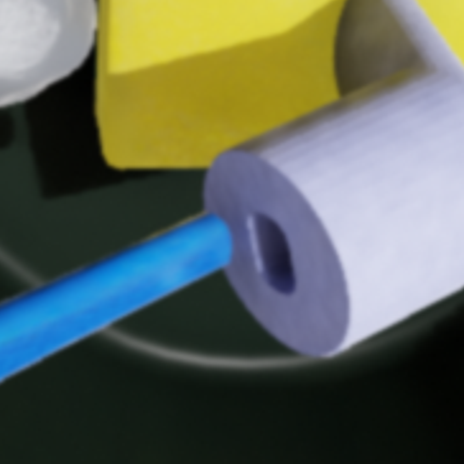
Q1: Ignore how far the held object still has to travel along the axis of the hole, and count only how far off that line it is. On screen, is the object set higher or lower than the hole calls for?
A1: higher
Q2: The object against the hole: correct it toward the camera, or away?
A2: toward the camera
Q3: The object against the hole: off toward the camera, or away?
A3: away
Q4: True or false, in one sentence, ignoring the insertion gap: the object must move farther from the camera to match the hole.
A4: False, it must not move farther from the camera.
